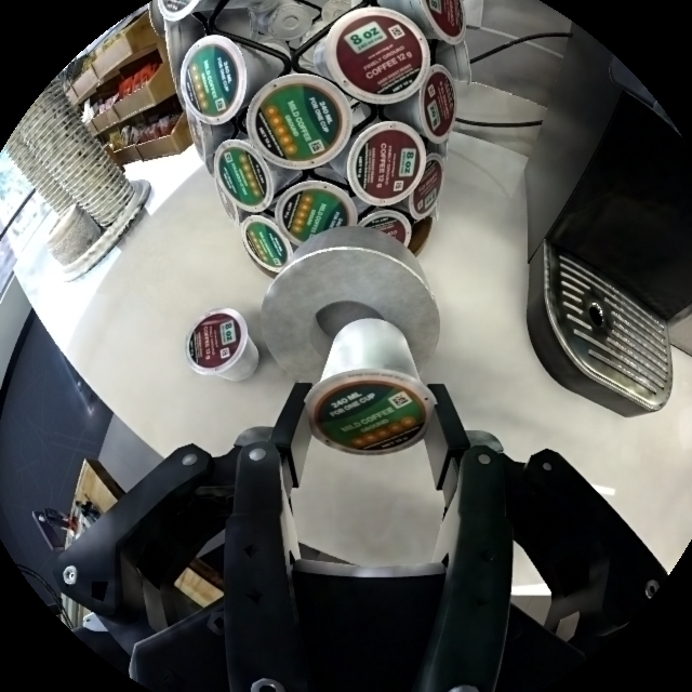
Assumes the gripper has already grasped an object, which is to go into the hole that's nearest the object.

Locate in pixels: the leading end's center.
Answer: [370, 348]
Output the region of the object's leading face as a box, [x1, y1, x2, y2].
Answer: [334, 317, 406, 375]
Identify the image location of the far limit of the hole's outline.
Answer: [347, 366]
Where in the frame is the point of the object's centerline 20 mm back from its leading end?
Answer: [370, 376]
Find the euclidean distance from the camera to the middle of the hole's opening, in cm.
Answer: 14.0 cm
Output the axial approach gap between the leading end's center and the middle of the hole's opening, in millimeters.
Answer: 8.5
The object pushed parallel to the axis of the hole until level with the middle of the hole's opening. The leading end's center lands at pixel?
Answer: [370, 337]
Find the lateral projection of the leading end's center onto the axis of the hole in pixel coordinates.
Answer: [347, 346]
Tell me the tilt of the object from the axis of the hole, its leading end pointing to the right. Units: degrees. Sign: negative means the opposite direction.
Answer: -1
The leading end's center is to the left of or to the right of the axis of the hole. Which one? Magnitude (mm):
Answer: 11.1 mm right
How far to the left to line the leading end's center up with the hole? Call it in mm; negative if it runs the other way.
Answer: 11.1
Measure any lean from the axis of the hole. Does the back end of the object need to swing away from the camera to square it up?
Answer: Yes
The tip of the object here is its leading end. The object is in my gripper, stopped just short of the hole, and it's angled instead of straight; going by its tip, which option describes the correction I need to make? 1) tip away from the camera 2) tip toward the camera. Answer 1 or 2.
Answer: 2
